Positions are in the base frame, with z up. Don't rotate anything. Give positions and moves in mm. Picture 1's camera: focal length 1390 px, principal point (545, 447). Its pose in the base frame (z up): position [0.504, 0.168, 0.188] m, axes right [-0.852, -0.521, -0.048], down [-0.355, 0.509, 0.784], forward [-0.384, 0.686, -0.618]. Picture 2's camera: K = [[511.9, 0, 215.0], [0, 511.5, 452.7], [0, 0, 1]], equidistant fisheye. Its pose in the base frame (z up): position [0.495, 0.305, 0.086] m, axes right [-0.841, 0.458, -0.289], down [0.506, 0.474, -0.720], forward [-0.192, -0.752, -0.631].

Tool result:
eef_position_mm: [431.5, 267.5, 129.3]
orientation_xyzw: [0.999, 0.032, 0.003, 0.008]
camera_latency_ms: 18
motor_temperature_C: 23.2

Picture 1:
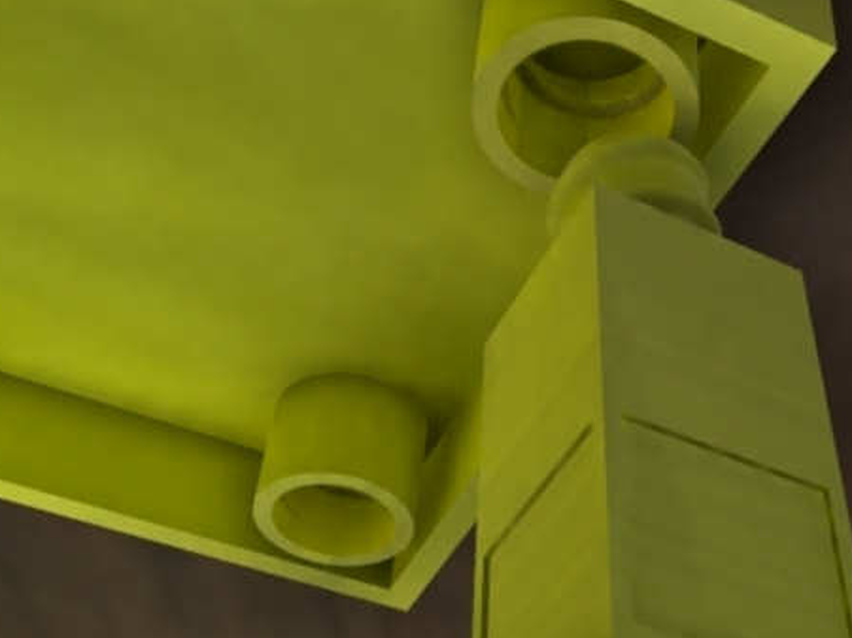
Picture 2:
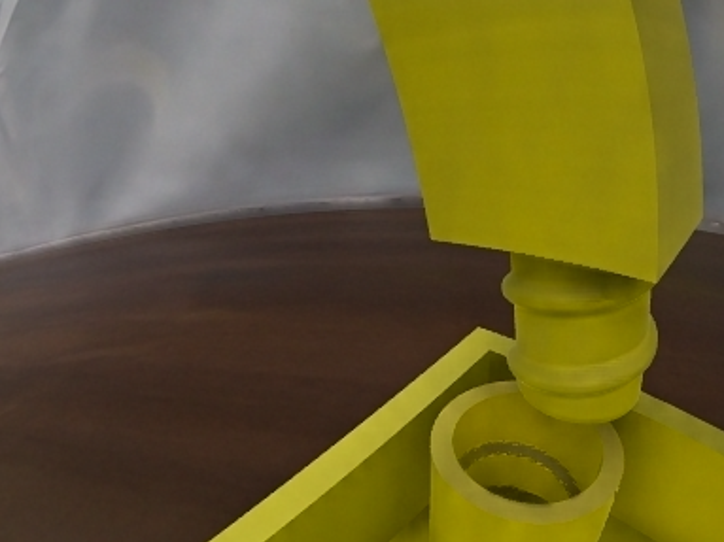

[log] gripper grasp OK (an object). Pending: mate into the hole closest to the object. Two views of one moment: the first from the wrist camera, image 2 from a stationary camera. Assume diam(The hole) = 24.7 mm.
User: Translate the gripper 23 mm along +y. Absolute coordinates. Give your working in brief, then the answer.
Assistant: Now at [431.5, 267.5, 129.3]
Move by [0.0, 23.0, 0.0]
x: 431.5 + 0.0 = 431.5
y: 267.5 + 23.0 = 290.5
z: 129.3 + 0.0 = 129.3
So: [431.5, 290.5, 129.3]
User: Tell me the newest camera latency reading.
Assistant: 18 ms
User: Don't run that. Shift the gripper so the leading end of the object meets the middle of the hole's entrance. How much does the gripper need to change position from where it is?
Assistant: [9.7, -2.4, -7.0]
